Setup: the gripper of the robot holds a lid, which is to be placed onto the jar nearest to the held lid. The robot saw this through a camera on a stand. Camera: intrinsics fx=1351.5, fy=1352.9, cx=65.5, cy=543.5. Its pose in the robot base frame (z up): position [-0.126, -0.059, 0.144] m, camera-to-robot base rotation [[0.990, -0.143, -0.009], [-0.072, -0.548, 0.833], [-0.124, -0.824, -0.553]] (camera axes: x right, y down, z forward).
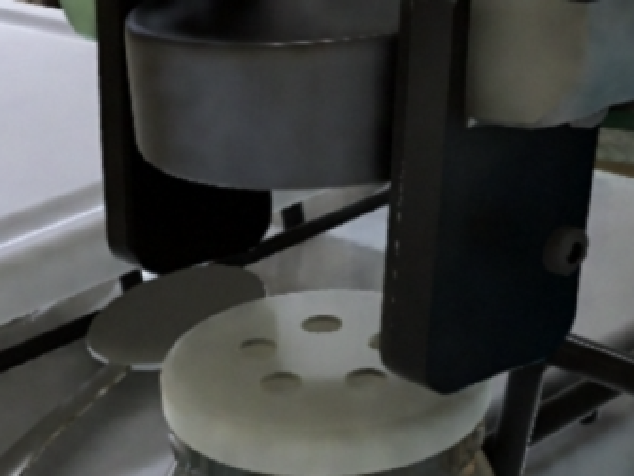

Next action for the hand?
Shift the lid 1.8 mm to the left and 1.4 mm nearer to the camera. Then push it straight on.

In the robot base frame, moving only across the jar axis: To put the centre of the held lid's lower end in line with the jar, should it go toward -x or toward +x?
-x

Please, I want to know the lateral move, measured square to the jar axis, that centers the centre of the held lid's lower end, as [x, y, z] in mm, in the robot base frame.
[-2.1, -1.0, 0.0]

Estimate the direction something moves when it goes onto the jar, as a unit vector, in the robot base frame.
[0.00, 0.00, -1.00]
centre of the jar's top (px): x=322, y=353
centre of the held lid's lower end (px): x=334, y=123
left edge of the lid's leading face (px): x=138, y=141
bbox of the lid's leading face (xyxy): [137, 67, 543, 193]
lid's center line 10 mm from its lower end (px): x=331, y=29
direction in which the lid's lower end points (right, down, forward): [0.14, 0.83, 0.54]
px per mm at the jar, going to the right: 8.4
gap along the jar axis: 27.2 mm
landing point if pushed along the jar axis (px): x=337, y=347
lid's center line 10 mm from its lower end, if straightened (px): x=332, y=29
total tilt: 1 deg
